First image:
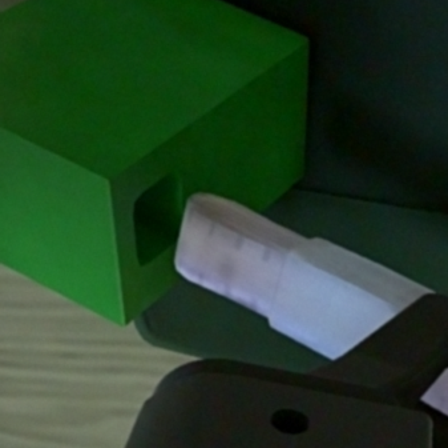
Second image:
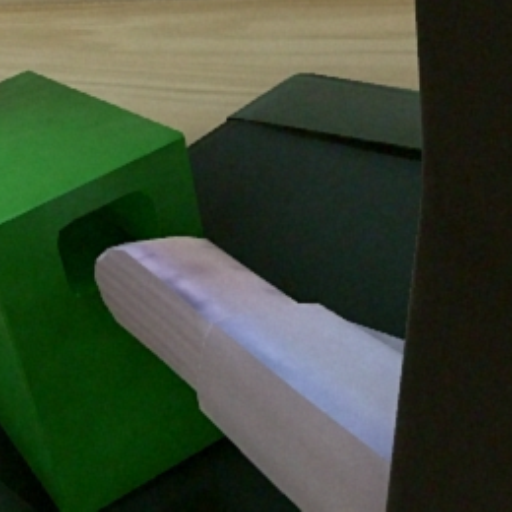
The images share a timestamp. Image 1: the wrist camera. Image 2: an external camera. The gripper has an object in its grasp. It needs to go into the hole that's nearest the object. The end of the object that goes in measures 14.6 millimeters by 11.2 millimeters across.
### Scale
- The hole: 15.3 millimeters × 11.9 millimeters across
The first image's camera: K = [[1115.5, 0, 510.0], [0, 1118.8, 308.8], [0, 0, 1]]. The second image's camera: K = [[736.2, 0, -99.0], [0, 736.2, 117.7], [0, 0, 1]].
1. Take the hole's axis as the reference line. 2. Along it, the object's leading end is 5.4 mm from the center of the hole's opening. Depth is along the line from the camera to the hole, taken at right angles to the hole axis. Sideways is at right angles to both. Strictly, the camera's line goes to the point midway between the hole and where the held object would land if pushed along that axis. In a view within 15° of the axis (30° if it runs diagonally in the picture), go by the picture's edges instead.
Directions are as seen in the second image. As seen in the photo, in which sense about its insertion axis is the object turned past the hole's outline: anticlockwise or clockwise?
clockwise
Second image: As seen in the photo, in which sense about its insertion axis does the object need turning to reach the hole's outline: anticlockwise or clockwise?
anticlockwise
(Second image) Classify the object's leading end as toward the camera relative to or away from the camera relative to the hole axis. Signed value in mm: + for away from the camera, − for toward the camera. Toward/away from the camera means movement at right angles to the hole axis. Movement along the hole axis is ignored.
0.6
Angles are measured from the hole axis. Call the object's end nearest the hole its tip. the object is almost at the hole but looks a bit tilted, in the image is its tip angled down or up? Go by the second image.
its tip is angled up.
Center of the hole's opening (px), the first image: (159, 218)
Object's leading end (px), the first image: (187, 228)
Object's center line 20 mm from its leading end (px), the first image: (289, 278)
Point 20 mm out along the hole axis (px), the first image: (258, 267)
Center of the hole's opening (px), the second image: (111, 242)
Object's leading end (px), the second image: (138, 261)
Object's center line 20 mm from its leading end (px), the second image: (250, 349)
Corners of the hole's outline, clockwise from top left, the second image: (53, 230), (149, 183), (165, 255), (73, 302)
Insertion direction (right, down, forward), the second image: [-0.32, -0.25, 0.91]
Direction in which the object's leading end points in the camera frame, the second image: [-0.30, -0.28, 0.91]
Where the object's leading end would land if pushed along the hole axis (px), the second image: (114, 244)
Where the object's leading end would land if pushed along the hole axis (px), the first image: (161, 215)
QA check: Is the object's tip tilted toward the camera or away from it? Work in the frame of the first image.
The tip is tilted 2° toward the camera.
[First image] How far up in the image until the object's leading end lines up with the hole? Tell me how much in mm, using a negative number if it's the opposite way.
-0.6
